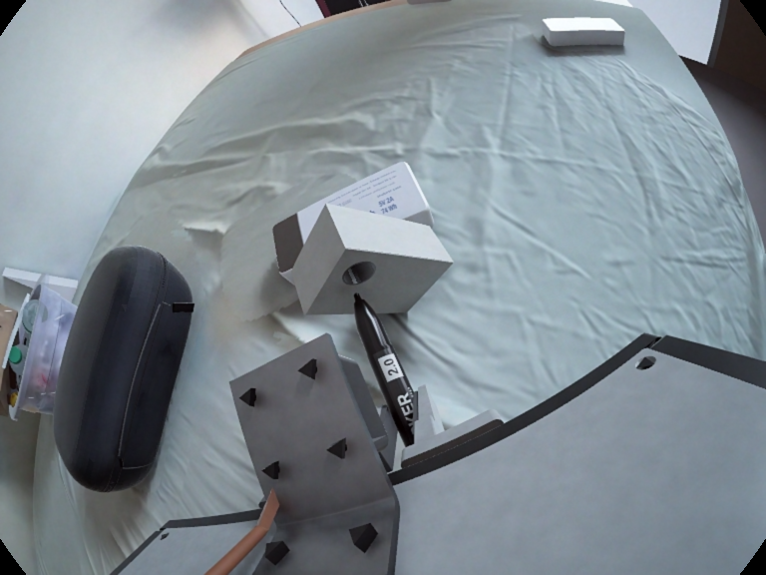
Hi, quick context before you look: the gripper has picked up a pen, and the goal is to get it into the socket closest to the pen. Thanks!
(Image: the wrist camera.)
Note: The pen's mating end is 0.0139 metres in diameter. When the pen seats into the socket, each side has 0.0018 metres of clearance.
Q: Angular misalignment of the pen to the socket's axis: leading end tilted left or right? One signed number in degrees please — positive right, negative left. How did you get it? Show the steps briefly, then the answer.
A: Leading end at (355, 292)
50 mm back along its center line: (389, 372)
If it were straight, that would be at (389, 370)
The difference has a component of 1.5 px left
At about 1.97 px/mm, that's 1.5 / 1.97 = 0.8 mm
Its tail end leans asin(0.8 / 50) = 1° that way, so its leading end points right
Answer: +1
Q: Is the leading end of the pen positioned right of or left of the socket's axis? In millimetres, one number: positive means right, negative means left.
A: -6.3
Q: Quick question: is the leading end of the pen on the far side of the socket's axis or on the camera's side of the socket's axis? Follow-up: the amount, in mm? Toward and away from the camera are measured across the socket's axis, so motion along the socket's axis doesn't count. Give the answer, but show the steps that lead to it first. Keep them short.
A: Leading end at (355, 292), socket at (359, 273)
Gap along the axis ≈ 3.0 mm
Pushed straight in, it lands at (353, 288)
Its miss has a component of 11.4 px away from the camera
Scale that way ≈ 0.98 px/mm
Offset = 11.4 / 0.98 = 11.6 mm
Answer: 11.6 mm to the far side
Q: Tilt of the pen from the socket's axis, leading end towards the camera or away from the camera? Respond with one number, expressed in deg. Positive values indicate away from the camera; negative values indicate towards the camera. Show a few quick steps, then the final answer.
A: Leading end at (355, 292)
50 mm back along its center line: (389, 372)
If it were straight, that would be at (389, 370)
The difference has a component of 1.6 px away from the camera
At about 0.53 px/mm, that's 1.6 / 0.53 = 3.0 mm
Its tail end leans asin(3.0 / 50) = 3° that way, so its leading end points towards the camera
Answer: -3
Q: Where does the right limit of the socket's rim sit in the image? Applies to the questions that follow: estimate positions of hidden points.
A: (374, 267)
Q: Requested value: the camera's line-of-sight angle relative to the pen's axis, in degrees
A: 62
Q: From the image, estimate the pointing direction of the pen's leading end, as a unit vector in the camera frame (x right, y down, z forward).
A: [-0.38, -0.81, 0.45]
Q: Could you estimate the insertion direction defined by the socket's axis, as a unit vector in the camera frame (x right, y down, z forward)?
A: [-0.38, -0.78, 0.50]
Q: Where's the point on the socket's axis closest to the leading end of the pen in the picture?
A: (361, 277)
